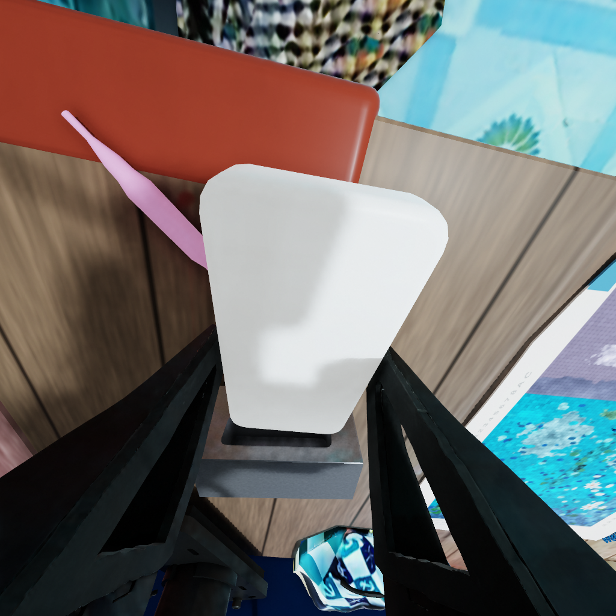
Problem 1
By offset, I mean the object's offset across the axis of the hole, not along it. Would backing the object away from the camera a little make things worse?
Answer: Yes
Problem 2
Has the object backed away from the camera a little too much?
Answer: Yes
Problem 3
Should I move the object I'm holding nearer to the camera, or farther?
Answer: I should move it nearer.
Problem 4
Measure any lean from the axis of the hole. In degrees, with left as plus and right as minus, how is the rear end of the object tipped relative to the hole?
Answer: -4°
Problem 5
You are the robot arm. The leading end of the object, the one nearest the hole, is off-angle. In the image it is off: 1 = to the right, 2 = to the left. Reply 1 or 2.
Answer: 2
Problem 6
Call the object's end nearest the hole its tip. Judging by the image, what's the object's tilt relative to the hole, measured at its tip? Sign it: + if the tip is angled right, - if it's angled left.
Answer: -4°
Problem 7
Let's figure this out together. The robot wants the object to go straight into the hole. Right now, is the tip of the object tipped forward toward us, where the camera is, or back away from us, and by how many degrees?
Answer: Back away from us, 13 degrees.
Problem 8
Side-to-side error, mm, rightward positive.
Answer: 5.3 mm
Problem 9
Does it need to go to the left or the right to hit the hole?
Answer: left
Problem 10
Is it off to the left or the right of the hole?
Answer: right
